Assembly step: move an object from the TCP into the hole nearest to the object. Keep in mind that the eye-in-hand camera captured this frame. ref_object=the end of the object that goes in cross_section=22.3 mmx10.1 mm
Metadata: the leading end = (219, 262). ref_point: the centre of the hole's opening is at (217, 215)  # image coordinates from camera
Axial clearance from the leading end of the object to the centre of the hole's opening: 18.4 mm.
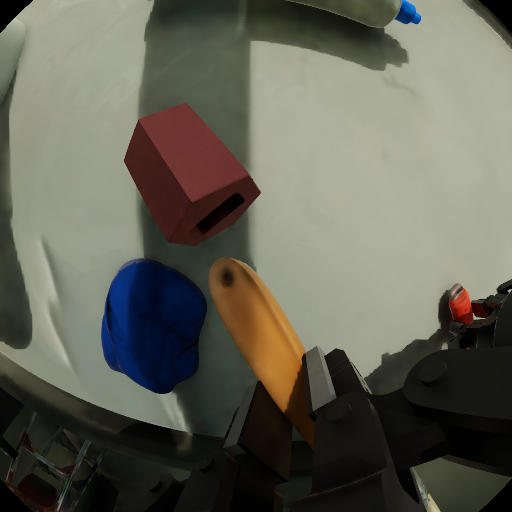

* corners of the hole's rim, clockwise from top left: (187, 232), (236, 191), (246, 200), (202, 236)
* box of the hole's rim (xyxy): [187, 191, 246, 236]
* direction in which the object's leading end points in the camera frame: [-0.50, -0.74, 0.44]
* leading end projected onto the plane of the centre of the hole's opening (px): (198, 230)
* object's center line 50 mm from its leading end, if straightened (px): (285, 353)

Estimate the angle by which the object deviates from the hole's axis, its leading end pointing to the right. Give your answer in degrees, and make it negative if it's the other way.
3

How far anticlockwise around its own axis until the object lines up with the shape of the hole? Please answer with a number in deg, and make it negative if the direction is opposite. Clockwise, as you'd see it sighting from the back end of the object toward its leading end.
-6

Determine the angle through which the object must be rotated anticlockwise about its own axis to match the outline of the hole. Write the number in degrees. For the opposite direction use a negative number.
-6

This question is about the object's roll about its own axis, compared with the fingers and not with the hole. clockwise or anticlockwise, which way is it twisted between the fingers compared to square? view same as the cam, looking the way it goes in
anticlockwise

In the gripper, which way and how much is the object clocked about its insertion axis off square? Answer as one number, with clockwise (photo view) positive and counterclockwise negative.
-7°

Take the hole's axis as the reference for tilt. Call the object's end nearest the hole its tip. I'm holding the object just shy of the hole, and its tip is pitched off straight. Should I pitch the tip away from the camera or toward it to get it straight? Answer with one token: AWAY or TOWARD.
TOWARD

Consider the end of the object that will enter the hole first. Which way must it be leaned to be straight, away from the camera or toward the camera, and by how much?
Toward the camera, 18°
